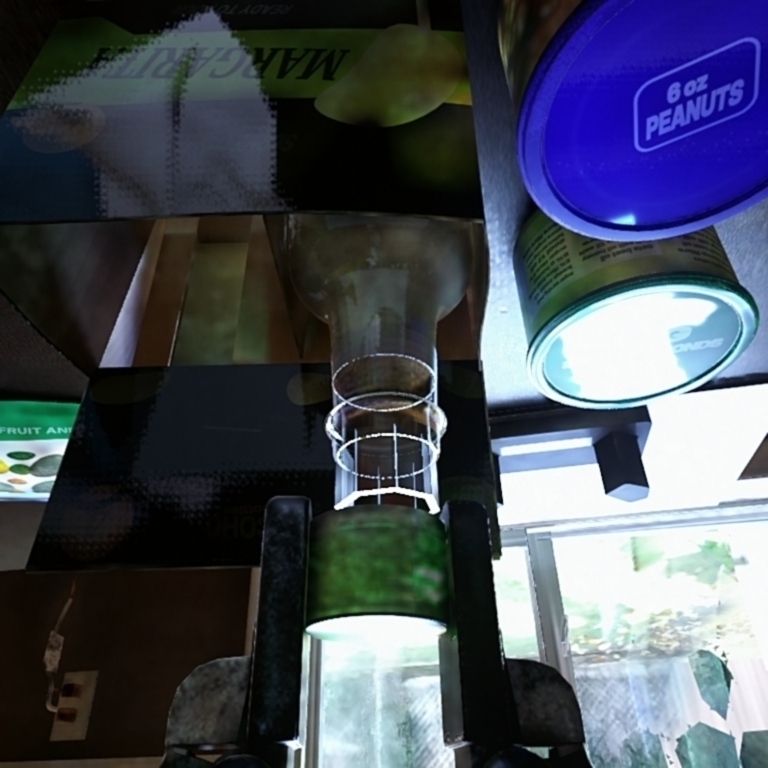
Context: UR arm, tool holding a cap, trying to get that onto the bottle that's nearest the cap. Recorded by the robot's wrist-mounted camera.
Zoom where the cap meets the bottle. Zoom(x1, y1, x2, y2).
zoom(240, 390, 510, 660)
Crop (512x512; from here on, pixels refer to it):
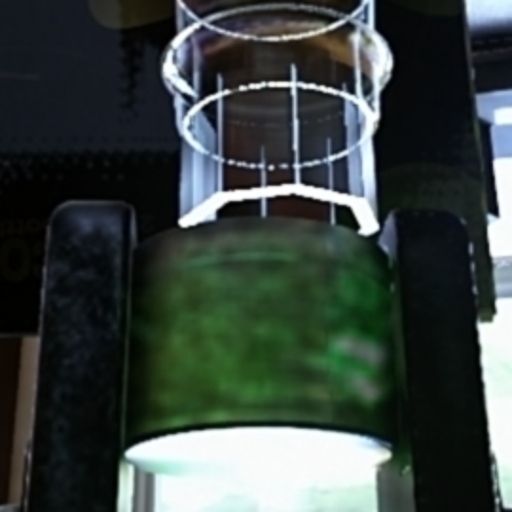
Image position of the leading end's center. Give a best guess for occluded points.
(258, 264)
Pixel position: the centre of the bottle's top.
(280, 225)
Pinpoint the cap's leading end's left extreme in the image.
(126, 266)
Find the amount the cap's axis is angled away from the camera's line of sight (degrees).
71
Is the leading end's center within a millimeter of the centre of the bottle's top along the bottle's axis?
No
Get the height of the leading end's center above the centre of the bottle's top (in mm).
5.8
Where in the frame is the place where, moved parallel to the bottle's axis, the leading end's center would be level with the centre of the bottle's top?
(257, 208)
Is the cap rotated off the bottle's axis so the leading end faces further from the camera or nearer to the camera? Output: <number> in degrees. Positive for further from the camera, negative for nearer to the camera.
0
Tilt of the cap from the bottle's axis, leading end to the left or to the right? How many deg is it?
1 deg right
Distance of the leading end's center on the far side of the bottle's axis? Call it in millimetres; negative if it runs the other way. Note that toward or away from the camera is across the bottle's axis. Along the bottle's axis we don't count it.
-4.7
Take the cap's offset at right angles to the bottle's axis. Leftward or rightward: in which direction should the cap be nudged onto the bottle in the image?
Rightward
